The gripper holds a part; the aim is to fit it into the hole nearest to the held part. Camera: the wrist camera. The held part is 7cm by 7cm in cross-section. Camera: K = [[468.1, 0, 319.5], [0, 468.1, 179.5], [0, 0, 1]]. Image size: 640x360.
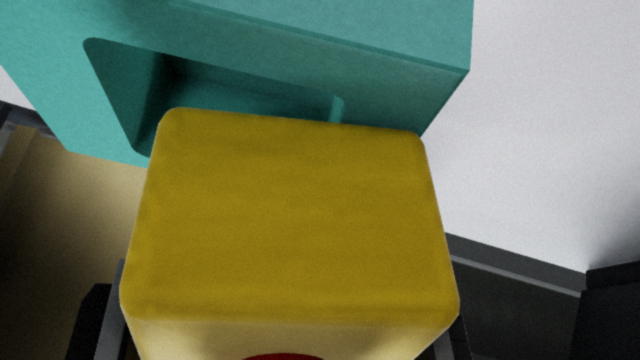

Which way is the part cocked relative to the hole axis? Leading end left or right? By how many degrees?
Left, 8°

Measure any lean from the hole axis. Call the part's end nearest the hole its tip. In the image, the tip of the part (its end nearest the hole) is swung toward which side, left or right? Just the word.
left

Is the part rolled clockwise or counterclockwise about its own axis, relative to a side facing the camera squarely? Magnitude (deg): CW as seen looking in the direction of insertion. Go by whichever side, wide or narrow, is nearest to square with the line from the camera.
Clockwise, 7°

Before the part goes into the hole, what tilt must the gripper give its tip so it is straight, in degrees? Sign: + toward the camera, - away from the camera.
+16°

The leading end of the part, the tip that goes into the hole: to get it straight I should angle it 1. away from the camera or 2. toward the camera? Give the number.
2

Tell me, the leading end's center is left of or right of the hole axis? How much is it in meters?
Right, 0.0237 m

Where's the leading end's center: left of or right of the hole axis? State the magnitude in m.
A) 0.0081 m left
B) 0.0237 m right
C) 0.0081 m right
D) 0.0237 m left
B
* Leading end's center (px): x=284, y=188
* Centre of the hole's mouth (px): x=221, y=131
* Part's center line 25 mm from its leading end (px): x=283, y=259
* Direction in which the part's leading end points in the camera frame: [-0.04, -0.79, 0.61]
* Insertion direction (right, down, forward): [0.17, -0.90, 0.41]
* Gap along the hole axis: 0.0140 m
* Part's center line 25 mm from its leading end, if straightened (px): x=266, y=264
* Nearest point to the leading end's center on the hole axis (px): x=209, y=170
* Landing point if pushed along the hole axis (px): x=292, y=149
